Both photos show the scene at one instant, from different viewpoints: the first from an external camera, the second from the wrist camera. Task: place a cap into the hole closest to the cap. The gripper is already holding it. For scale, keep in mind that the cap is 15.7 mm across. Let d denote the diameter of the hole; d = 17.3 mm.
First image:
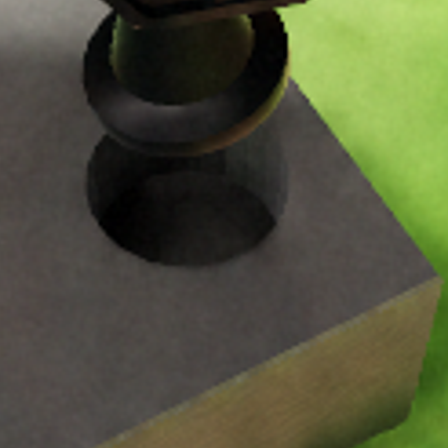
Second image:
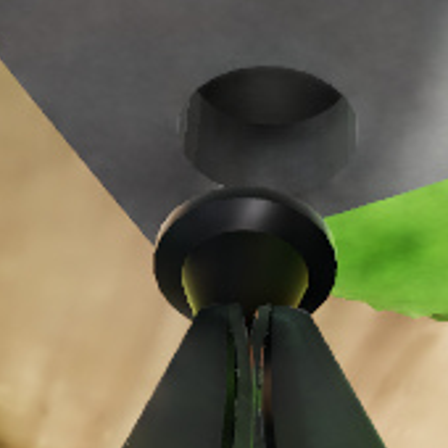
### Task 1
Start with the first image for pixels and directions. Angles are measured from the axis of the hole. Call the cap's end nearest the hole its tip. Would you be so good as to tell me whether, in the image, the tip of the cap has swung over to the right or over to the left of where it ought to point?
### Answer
It has swung 9° over to the right.

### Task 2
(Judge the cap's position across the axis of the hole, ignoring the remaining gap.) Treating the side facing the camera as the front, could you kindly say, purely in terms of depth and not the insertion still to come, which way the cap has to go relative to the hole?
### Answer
Toward the back

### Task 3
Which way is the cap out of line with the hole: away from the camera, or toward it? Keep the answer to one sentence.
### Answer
It is out of line toward the camera.
